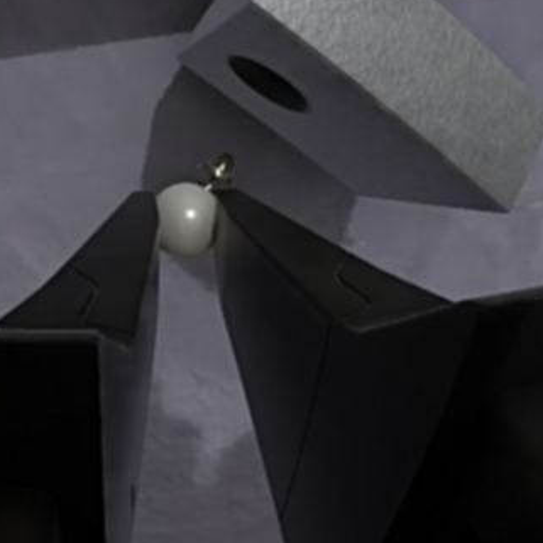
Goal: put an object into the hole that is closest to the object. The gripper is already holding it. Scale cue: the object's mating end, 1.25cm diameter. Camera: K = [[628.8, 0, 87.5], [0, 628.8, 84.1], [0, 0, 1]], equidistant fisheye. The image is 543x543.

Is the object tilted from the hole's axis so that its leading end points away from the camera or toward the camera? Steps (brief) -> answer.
If it were straight, the object would be seen about 81° from end-on
It's seen about 75° from end-on
Its back end leans 81 - 75 = 6° toward the camera, so its leading end points away from the camera
Final answer: Away

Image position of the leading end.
(229, 154)

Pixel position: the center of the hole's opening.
(267, 84)

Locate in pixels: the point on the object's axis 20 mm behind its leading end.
(165, 249)

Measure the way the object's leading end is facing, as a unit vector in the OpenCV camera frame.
[0.58, -0.78, 0.22]

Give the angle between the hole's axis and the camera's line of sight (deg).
74°

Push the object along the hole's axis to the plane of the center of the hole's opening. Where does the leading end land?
(271, 89)

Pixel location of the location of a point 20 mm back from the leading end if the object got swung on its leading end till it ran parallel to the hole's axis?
(164, 249)

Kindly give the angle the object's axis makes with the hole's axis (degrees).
6°
